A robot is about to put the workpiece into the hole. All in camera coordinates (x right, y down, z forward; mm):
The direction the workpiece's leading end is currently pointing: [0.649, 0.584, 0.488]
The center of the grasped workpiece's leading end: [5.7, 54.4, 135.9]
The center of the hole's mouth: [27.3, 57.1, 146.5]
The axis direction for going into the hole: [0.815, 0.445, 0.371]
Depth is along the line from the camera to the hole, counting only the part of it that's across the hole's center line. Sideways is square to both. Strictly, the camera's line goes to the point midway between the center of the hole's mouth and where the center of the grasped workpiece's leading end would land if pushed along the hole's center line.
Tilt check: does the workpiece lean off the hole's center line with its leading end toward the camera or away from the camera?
away
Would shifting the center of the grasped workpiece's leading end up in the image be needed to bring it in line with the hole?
yes
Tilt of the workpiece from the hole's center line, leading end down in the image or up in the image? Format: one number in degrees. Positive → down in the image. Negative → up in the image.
8
